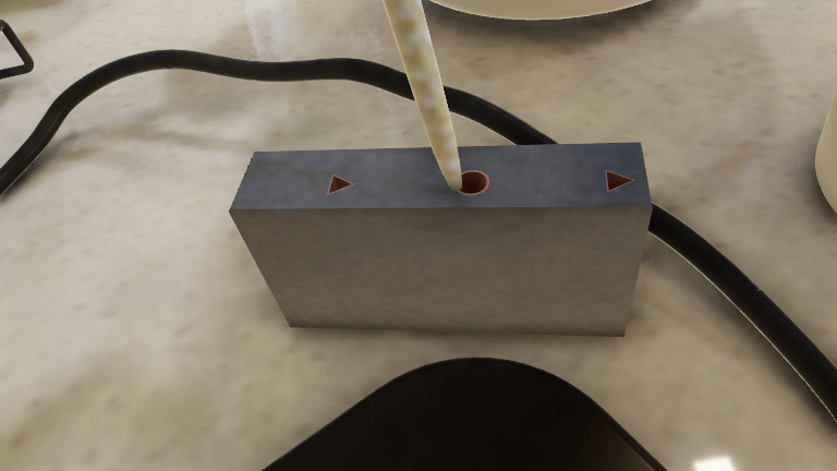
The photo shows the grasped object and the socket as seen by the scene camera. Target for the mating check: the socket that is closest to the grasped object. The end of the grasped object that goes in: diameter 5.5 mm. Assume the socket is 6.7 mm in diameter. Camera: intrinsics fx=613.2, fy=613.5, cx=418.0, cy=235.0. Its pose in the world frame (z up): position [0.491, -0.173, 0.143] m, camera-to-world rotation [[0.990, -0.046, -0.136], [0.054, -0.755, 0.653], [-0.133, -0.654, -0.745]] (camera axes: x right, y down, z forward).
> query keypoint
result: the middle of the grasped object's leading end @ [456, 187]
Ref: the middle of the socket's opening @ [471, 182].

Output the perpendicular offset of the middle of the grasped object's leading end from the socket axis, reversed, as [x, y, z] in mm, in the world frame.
[3.1, 2.3, 0.0]
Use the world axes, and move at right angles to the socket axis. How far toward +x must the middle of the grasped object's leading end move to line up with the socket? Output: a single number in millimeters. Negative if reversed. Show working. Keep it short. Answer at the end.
Move to the right ≈ 3.3 mm, along [1.00, 0.08, 0.00]
Move further from the camera ≈ 2.1 mm, along [-0.08, 1.00, 0.00]
x: 3.3 × 1.0 + 2.1 × -0.08 = 3.1 mm
Answer: +3.1
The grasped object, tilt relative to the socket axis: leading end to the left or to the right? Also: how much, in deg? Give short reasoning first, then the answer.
Leading end at [456, 187]
30 mm back along its center line: [425, 84]
If it were straight, that would be at [442, 69]
The difference has a component of 17.6 px to the left
At about 5.62 px/mm, that's 17.6 / 5.62 = 3.1 mm
Its rear end leans asin(3.1 / 30) = 6° that way, so its leading end points to the right
Answer: 6 degrees right
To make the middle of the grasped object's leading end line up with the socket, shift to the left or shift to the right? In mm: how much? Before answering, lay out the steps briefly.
Leading end at [456, 187], socket at [471, 182]
Gap along the axis ≈ 0.9 mm
Pushed straight in, it lands at [457, 190]
Its miss has a component of 15.2 px to the left
Scale that way ≈ 4.6 px/mm
Offset = 15.2 / 4.6 = 3.3 mm
Answer: 3.3 mm right
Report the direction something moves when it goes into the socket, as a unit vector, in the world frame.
[0.00, 0.00, -1.00]
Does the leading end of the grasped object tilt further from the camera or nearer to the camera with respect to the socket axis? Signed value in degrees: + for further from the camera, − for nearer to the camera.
+7
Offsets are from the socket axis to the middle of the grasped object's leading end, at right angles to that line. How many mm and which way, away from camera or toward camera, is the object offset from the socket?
2.1 mm toward the camera.
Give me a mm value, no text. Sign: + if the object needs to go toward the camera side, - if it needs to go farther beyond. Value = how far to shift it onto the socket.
-2.1
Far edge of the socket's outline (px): [470, 171]
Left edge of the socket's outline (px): [455, 184]
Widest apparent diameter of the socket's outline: 31 px
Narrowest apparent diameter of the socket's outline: 21 px
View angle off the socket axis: 46 degrees
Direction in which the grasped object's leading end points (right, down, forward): [0.23, 0.54, 0.81]
